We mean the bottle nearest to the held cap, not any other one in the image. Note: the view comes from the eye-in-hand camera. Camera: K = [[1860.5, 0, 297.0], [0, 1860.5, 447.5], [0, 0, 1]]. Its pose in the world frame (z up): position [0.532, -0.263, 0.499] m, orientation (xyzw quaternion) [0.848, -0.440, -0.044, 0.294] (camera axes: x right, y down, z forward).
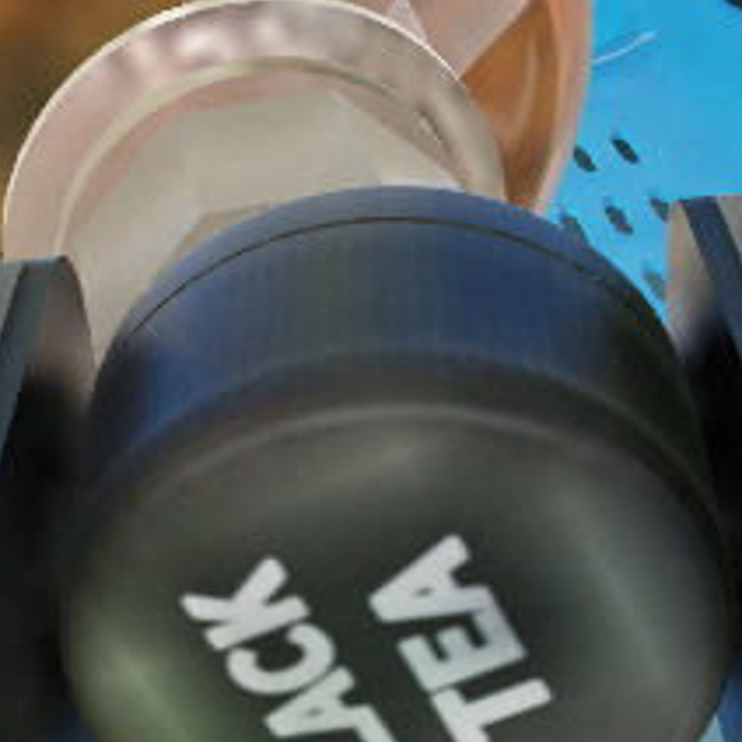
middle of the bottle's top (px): (311, 385)
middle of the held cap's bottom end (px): (388, 455)
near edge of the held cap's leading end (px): (292, 195)
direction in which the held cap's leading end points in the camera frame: [0.02, -0.56, 0.83]
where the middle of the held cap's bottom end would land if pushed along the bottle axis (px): (343, 344)
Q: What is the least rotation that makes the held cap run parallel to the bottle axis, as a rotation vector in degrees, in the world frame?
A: [9, 8, 0]
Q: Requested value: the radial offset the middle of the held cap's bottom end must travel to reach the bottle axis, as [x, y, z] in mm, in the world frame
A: [-3.0, -0.2, 0.0]
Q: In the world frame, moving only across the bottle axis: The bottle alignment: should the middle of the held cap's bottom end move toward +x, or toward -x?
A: -x
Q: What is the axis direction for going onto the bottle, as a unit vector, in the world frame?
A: [0.00, 0.00, -1.00]
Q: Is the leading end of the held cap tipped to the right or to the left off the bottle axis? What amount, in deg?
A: right, 11°
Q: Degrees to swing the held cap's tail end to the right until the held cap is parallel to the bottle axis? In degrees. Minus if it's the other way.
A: 11
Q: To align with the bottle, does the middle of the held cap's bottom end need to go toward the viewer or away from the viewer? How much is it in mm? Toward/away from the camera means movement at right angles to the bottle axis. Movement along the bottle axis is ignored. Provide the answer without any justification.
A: away, 2 mm
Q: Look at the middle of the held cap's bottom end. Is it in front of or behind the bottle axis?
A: in front
